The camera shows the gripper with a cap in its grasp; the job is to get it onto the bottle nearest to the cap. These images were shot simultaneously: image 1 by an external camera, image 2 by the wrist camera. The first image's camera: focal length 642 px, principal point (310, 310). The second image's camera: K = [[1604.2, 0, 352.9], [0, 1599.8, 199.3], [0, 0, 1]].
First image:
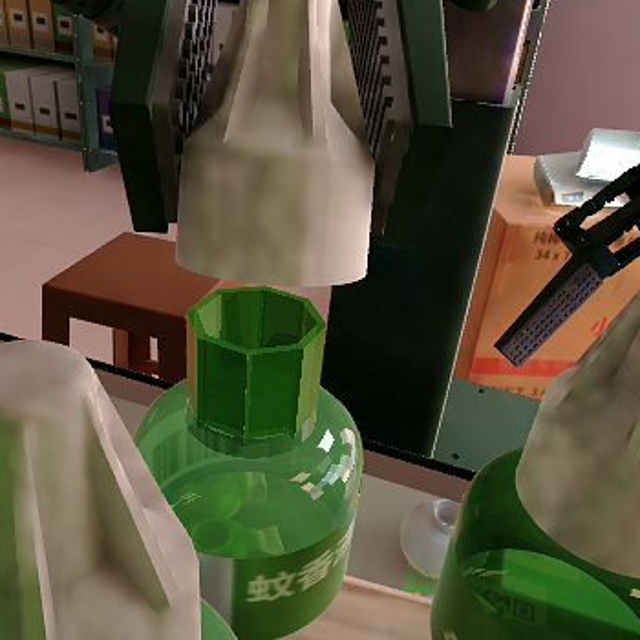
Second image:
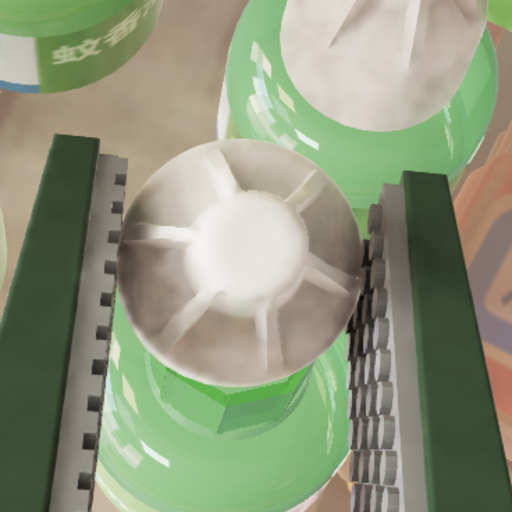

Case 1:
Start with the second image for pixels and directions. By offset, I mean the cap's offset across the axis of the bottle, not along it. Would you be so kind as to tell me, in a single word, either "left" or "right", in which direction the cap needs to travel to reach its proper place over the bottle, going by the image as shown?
right
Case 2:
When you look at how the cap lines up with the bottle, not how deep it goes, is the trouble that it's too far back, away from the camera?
Yes
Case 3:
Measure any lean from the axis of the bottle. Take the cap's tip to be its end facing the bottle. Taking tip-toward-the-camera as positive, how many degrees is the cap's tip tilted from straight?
-14 degrees
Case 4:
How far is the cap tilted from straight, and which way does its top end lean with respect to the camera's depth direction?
14 degrees, top end toward the camera
